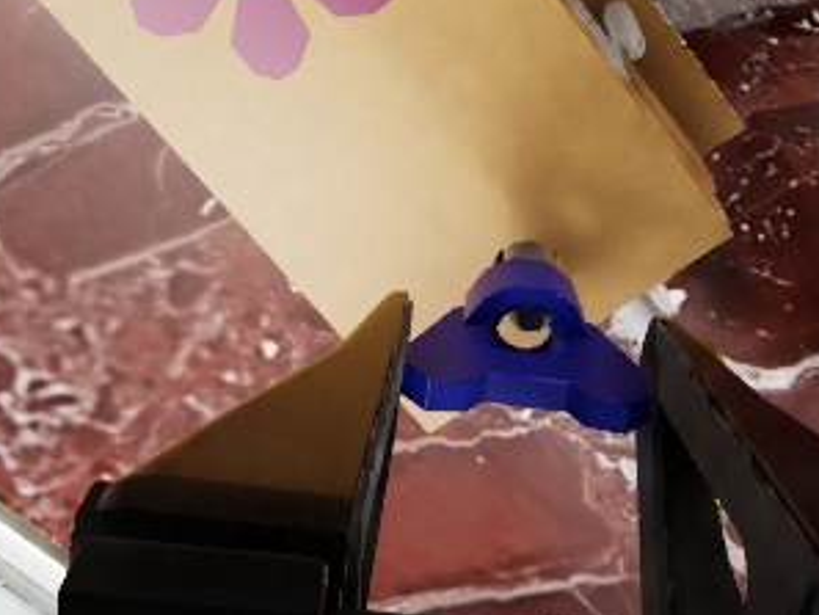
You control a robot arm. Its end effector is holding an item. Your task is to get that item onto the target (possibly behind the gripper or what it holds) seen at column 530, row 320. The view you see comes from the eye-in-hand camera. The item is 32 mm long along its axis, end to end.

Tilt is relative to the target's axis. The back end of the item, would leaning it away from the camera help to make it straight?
Yes

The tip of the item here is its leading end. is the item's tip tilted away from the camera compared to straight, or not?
yes

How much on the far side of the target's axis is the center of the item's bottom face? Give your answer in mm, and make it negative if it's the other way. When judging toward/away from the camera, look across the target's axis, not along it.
-2.7

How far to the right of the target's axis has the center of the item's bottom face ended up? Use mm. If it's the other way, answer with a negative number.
-1.5

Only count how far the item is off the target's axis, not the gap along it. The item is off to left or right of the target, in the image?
Left
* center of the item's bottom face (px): (521, 314)
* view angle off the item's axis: 24 deg
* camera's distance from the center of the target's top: 19.4 cm
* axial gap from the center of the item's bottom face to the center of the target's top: 2.0 mm
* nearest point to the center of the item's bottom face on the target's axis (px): (531, 326)
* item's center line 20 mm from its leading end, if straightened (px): (525, 386)
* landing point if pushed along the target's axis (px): (521, 307)
